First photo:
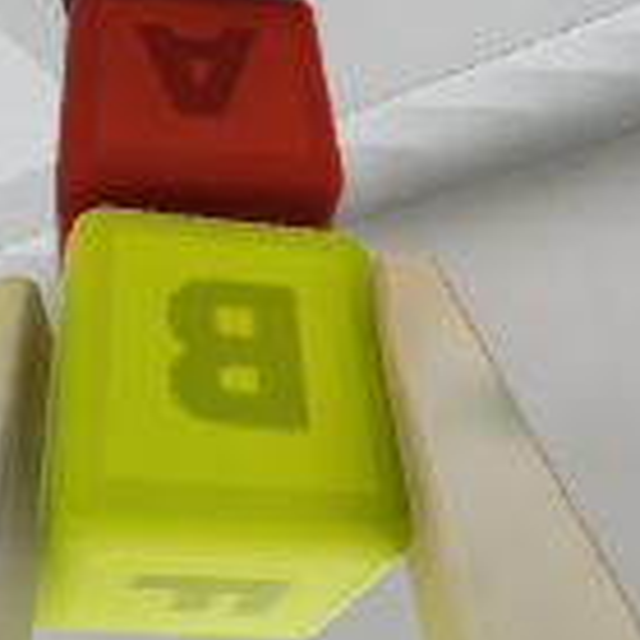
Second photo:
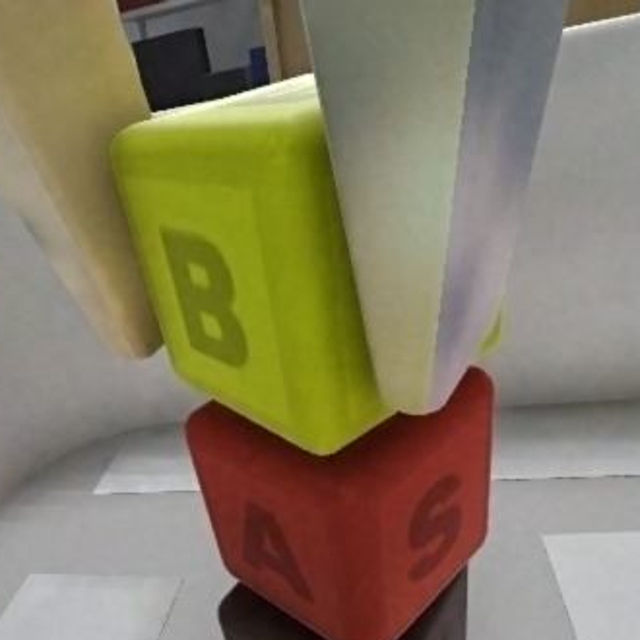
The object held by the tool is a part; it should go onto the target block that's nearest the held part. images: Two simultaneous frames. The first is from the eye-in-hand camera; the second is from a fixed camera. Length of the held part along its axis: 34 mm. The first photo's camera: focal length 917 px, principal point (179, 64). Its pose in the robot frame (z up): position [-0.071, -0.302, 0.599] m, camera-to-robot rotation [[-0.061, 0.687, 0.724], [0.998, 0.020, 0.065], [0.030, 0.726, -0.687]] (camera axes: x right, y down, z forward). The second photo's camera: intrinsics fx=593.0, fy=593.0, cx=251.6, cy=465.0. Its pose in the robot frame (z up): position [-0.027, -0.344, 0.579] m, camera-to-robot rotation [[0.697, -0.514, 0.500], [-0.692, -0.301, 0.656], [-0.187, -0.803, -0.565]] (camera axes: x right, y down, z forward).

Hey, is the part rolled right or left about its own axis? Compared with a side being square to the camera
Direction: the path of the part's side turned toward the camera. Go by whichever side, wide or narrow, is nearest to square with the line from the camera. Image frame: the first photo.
right

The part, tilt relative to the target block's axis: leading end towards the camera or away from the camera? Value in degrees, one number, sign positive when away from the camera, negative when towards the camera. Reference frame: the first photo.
+1

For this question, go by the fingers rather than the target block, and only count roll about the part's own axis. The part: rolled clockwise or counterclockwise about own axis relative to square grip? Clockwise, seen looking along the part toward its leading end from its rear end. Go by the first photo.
clockwise

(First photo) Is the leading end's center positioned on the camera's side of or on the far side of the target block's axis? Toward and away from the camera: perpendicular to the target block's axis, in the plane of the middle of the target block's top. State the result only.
far side

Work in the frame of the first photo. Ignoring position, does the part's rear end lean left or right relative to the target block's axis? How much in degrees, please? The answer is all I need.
left, 1°

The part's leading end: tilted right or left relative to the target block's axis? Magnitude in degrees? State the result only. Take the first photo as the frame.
right, 1°

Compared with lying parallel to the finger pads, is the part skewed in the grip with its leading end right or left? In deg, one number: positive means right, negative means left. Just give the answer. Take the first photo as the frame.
+1

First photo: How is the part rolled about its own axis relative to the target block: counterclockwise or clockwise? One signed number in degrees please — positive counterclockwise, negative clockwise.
-6

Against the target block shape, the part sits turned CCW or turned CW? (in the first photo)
CW
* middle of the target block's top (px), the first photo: (192, 265)
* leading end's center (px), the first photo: (196, 287)
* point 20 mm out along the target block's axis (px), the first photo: (199, 423)
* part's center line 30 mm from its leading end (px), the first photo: (203, 550)
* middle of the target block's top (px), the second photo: (331, 389)
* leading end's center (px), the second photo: (330, 369)
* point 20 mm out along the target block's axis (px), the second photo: (313, 249)
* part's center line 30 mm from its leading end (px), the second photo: (302, 135)
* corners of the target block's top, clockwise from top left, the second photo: (178, 413), (320, 328), (494, 364), (348, 485)
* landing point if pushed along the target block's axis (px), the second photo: (332, 386)
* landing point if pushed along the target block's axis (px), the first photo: (195, 268)

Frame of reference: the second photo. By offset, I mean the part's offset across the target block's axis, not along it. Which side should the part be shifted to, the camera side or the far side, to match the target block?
The camera side, 1 mm.

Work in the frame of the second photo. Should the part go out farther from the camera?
No

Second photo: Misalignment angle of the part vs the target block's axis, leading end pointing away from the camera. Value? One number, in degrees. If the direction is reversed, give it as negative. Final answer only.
+1
